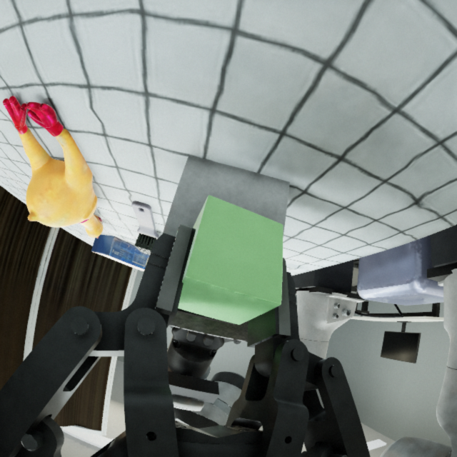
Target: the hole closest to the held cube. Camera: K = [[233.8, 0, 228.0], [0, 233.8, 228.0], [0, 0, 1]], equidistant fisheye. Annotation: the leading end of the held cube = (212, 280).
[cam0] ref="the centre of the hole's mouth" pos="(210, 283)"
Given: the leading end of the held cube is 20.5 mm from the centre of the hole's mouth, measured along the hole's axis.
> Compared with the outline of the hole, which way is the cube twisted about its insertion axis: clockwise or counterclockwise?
It's twisted clockwise.
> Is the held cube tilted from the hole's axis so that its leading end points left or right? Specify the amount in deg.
Left, 15 degrees
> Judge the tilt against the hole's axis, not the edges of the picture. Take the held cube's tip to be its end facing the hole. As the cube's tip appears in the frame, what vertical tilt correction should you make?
Tip tilted up
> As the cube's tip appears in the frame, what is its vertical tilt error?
Tip tilted down
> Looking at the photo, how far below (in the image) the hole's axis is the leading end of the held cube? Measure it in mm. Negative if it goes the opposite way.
0
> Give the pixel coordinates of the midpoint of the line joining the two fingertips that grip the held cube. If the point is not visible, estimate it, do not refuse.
(225, 264)
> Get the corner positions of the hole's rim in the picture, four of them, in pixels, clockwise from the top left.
(186, 242), (249, 257), (235, 325), (169, 310)
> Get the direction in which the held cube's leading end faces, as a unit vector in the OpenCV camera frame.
[-0.37, 0.54, 0.76]
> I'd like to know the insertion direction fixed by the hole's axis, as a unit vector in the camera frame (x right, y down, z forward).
[-0.13, 0.30, 0.95]
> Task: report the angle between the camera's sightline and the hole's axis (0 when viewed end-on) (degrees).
5 degrees
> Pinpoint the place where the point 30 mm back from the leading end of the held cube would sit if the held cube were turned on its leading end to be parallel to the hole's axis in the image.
(217, 274)
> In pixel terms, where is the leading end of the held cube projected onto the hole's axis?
(212, 281)
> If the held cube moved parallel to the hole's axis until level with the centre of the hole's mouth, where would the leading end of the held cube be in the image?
(209, 283)
